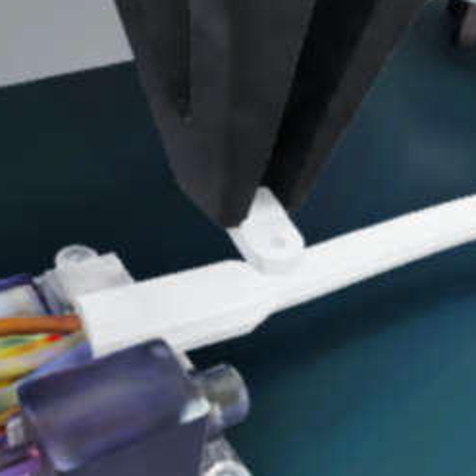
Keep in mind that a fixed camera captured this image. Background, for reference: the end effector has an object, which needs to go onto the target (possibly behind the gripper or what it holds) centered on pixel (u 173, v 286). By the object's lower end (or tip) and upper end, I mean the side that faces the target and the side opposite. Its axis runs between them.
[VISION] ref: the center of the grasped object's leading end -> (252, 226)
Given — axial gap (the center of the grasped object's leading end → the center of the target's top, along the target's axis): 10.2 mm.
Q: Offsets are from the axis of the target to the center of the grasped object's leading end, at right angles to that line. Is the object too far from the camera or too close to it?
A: Too far from the camera, by 3.6 mm.
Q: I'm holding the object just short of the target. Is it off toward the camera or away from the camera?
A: It's off away from the camera.
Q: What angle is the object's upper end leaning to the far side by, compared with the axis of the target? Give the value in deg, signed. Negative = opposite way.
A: -1
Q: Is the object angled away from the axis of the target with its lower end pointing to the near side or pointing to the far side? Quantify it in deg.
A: Far side, 1°
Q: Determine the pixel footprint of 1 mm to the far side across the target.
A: 4.7
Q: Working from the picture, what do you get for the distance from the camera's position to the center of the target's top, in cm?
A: 11.9 cm
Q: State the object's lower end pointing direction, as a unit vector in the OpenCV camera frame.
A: [-0.17, 0.68, 0.72]
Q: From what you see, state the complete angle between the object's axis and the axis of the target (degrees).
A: 1°
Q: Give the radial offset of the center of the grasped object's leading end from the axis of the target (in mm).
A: 11.0 mm
